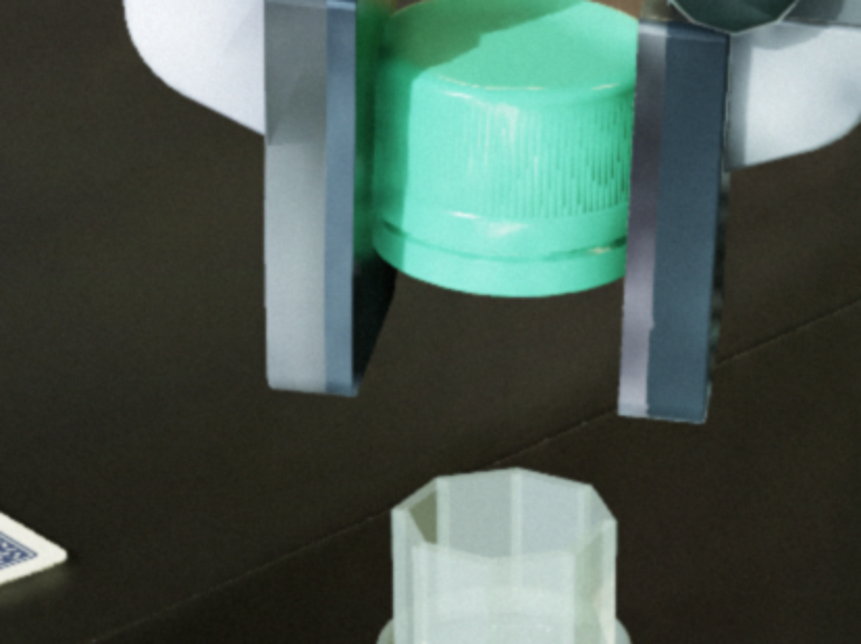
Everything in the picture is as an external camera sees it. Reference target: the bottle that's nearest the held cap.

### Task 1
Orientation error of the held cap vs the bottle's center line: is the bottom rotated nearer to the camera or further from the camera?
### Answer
further
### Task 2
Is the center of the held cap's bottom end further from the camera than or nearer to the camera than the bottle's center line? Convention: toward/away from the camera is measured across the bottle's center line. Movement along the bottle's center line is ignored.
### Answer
nearer
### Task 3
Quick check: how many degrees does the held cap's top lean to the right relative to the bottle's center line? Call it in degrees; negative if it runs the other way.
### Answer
2
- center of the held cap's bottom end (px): (512, 234)
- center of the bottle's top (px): (503, 515)
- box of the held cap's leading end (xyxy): [368, 176, 654, 298]
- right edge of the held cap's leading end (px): (655, 238)
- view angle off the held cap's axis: 65°
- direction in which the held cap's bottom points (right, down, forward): [-0.07, 0.87, 0.48]
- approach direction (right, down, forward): [-0.03, 0.91, 0.42]
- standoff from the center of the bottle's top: 29 mm
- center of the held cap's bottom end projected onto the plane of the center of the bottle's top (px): (512, 534)
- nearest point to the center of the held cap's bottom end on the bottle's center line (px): (503, 218)
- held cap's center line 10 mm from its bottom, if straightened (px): (512, 126)
